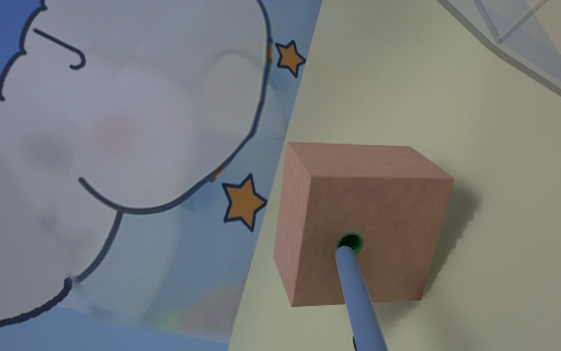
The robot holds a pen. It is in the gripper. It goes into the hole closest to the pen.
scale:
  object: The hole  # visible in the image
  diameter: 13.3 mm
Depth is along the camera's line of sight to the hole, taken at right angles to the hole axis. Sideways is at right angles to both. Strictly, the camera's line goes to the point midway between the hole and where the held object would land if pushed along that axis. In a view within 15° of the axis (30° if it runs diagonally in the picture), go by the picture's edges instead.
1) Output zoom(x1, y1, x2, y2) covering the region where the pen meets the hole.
zoom(290, 210, 400, 320)
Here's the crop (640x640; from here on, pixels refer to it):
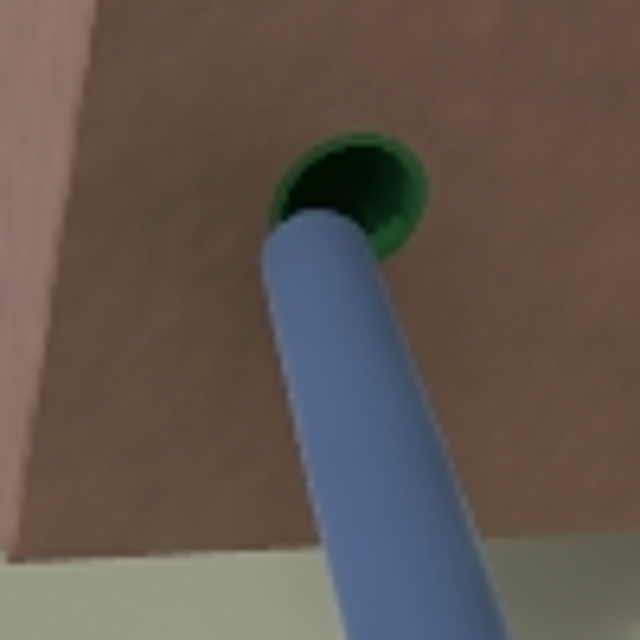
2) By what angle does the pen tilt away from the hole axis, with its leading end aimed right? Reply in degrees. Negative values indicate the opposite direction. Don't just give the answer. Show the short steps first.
Leading end at (311,245)
30 mm back along its center line: (372,451)
If it were straight, that would be at (435,442)
The difference has a component of 57.7 px left
At about 12.25 px/mm, that's 57.7 / 12.25 = 4.7 mm
Its back end leans asin(4.7 / 30) = 9° that way, so its leading end points right
So: 9
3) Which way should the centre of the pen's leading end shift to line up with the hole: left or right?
Right
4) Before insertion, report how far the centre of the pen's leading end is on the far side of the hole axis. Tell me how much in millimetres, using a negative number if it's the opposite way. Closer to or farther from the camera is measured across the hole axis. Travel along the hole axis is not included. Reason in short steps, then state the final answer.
Leading end at (311,245), hole at (349,204)
Gap along the axis ≈ 10.3 mm
Pushed straight in, it lands at (275,187)
Its miss has a component of 53.9 px toward the camera
Scale that way ≈ 8.4 px/mm
Offset = 53.9 / 8.4 = 6.4 mm
So: -6.4
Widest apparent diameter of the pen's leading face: 103 px
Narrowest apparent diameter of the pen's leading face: 84 px
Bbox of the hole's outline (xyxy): [282, 144, 415, 263]
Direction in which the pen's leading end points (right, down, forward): [-0.04, -0.41, 0.91]
